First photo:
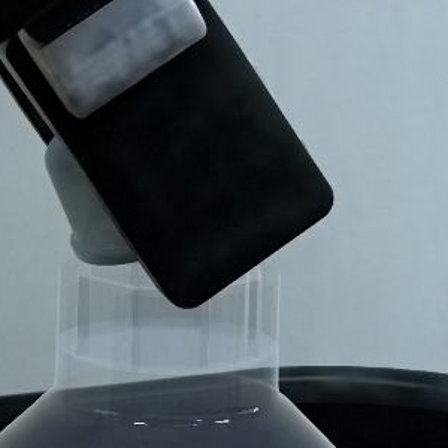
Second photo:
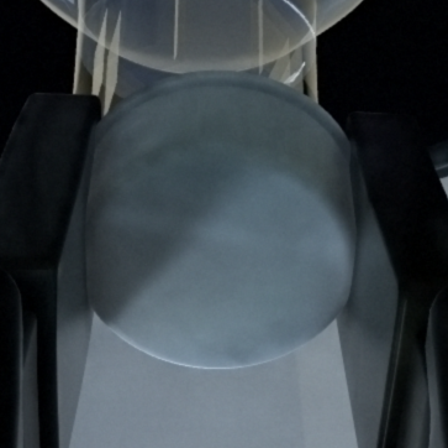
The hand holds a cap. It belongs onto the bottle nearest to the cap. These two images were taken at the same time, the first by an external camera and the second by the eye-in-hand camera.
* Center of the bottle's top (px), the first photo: [169, 269]
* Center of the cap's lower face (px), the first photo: [192, 202]
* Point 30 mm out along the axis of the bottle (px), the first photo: [177, 8]
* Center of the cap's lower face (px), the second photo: [219, 194]
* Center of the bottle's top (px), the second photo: [196, 118]
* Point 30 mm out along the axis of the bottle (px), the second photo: [190, 398]
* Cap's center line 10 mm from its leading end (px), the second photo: [218, 255]
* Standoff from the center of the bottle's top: 7.2 mm
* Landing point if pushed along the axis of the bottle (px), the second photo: [219, 134]
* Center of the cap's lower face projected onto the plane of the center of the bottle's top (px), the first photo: [190, 263]
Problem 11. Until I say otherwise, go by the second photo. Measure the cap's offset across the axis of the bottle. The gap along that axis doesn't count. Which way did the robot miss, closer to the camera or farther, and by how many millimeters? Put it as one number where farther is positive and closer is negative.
+3.1 mm
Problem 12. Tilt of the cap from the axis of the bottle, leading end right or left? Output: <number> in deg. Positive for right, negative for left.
+1
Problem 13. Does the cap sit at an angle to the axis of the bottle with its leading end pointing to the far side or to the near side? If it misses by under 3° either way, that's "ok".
Far side
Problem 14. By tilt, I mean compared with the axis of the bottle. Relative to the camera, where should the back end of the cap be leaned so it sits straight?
Away from the camera
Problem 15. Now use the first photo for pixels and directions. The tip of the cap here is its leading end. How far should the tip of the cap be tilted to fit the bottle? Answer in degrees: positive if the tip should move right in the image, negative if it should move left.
-25°
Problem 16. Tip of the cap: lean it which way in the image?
Left
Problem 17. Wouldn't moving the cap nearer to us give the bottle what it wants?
Yes
